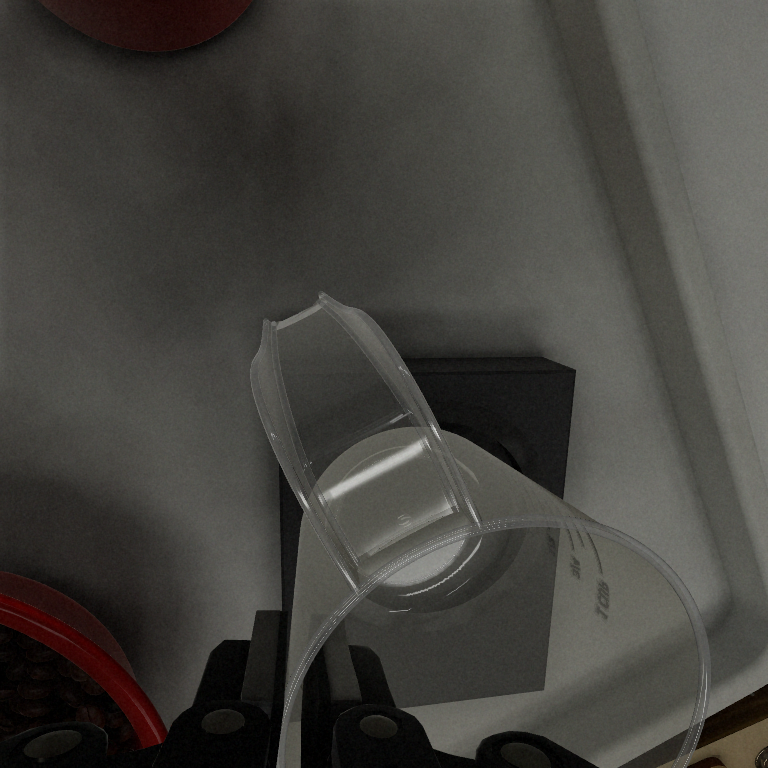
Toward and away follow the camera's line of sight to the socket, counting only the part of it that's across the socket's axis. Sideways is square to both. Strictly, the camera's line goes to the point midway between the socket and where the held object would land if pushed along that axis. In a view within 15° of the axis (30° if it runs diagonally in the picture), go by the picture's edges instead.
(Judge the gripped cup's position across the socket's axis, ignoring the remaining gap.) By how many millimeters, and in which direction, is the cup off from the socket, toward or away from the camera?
12.3 mm toward the camera
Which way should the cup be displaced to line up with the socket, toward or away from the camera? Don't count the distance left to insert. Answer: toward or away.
away
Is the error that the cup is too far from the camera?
No
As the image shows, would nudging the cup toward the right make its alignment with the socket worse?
No
